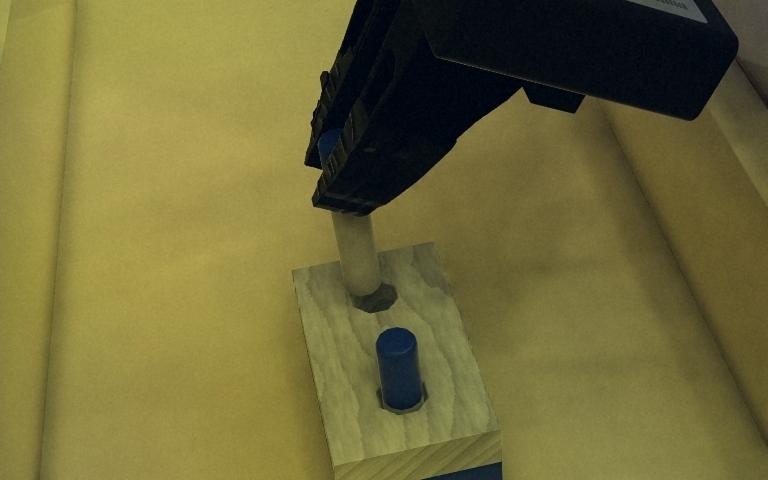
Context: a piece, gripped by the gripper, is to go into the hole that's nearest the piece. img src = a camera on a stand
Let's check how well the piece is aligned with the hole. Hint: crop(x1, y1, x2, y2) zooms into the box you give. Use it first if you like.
crop(300, 190, 450, 340)
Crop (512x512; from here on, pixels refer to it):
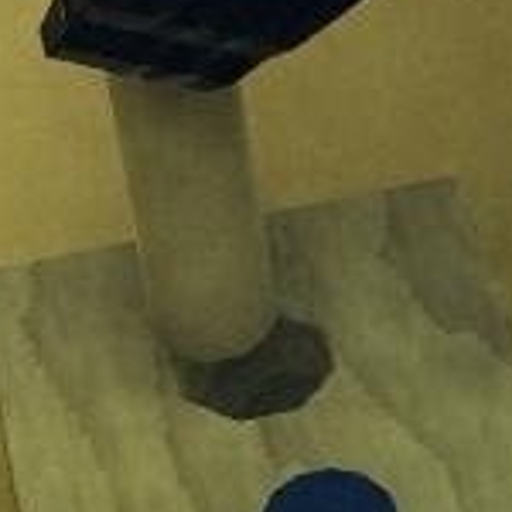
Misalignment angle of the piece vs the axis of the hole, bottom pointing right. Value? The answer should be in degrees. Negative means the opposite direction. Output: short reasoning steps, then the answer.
Bottom at (214, 319)
20 mm back along its center line: (177, 107)
If it were straight, that would be at (183, 104)
The difference has a component of 6.8 px left
At about 14.93 px/mm, that's 6.8 / 14.93 = 0.5 mm
Its top leans asin(0.5 / 20) = 1° that way, so its bottom points right
Answer: 1
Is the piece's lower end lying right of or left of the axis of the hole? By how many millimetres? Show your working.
Bottom at (214, 319), hole at (254, 360)
Gap along the axis ≈ 0.3 mm
Pushed straight in, it lands at (215, 322)
Its miss has a component of 33.5 px left
Scale that way ≈ 14.33 px/mm
Offset = 33.5 / 14.33 = 2.3 mm
Answer: left, 2.3 mm
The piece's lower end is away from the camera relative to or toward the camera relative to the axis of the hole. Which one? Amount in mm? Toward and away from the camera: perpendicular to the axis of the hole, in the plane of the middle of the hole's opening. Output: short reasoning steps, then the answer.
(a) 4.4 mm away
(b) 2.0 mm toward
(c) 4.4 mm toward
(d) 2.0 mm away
Bottom at (214, 319), hole at (254, 360)
Gap along the axis ≈ 0.3 mm
Pushed straight in, it lands at (215, 322)
Its miss has a component of 43.2 px away from the camera
Scale that way ≈ 9.89 px/mm
Offset = 43.2 / 9.89 = 4.4 mm
Answer: a
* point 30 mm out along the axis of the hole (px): (208, 29)
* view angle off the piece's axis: 46 degrees
